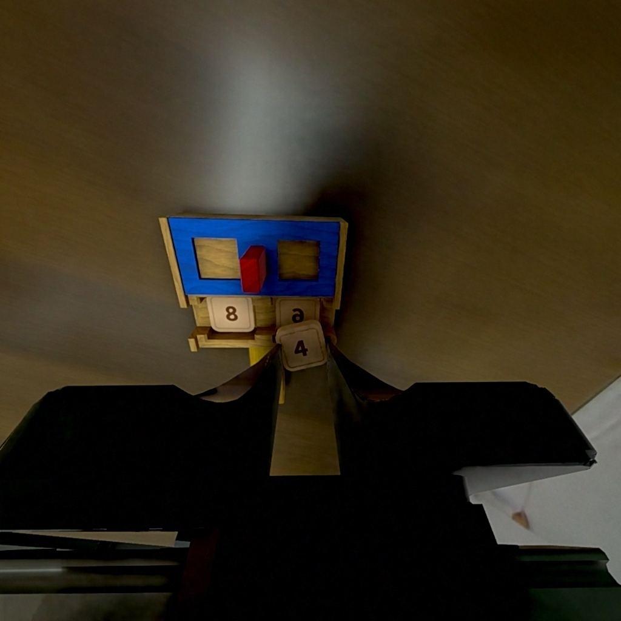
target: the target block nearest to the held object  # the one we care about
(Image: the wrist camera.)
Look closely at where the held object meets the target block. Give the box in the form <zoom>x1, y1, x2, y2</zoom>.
<zoom>240, 250, 380, 390</zoom>
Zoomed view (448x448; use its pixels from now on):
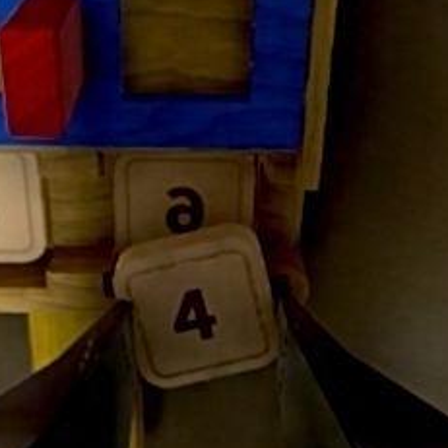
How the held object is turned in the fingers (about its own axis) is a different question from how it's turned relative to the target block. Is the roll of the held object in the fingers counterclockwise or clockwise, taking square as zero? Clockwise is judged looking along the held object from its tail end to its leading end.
Counterclockwise
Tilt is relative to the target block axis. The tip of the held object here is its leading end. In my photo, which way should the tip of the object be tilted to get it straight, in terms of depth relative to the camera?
Toward the camera
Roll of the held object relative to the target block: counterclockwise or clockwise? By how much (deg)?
15° counterclockwise
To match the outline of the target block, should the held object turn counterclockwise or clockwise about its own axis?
Clockwise
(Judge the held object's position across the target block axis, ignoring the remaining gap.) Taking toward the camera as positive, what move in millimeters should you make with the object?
14 mm
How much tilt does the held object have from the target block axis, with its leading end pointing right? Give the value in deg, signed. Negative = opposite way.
1
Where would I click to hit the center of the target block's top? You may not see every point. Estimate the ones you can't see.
(183, 210)
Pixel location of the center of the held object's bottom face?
(199, 297)
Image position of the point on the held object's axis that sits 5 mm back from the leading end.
(198, 309)
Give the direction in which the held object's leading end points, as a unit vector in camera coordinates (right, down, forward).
[-0.02, -0.31, 0.95]
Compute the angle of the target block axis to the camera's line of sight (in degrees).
29
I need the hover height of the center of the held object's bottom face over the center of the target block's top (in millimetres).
10
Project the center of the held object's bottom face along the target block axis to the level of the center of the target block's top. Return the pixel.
(198, 269)
